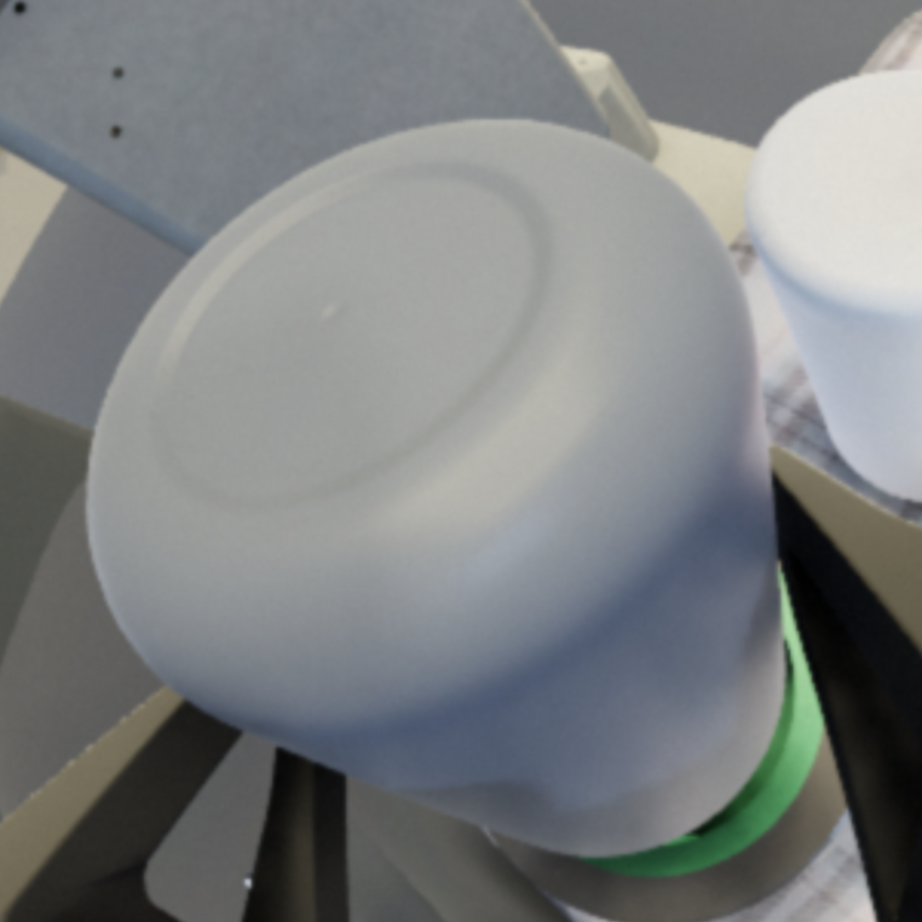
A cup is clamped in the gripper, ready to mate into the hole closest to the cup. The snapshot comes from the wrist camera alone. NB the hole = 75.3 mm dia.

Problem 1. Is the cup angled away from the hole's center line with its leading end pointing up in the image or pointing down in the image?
Down
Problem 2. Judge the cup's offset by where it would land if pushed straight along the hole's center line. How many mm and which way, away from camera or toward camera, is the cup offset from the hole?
6 mm toward the camera.
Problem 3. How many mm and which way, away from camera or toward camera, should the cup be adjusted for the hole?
6 mm away from the camera.
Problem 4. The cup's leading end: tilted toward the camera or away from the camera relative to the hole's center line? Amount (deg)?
Away, 9°
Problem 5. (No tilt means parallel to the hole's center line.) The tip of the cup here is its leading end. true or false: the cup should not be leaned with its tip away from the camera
true
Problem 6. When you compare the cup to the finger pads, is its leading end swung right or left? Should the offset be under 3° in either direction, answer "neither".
neither
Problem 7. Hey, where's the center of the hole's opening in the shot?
(644, 693)
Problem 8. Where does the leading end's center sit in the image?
(600, 672)
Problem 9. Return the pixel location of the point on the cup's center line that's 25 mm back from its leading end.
(567, 628)
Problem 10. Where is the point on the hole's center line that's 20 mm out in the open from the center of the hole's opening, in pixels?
(611, 685)
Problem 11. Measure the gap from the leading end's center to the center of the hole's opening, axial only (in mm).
40 mm
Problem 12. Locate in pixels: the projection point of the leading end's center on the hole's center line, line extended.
(570, 675)
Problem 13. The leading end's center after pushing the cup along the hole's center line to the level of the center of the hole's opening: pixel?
(669, 690)
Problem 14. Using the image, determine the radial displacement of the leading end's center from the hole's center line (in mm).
7 mm
